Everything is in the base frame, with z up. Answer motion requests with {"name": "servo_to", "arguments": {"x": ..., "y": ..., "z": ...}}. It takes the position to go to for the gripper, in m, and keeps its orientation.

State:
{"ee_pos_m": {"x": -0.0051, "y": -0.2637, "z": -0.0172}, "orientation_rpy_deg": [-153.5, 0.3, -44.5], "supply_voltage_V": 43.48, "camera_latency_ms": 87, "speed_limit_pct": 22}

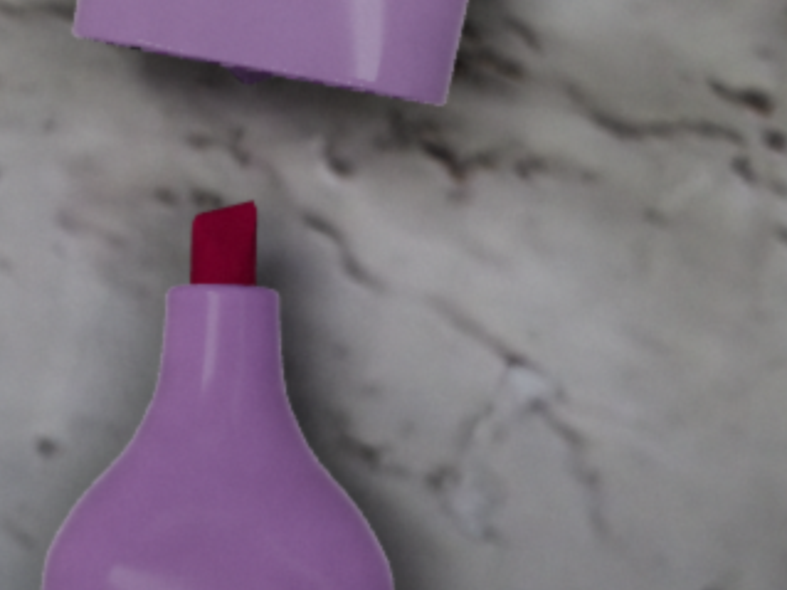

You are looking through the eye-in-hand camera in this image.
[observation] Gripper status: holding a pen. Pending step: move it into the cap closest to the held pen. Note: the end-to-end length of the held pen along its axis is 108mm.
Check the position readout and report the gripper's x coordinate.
-0.0051
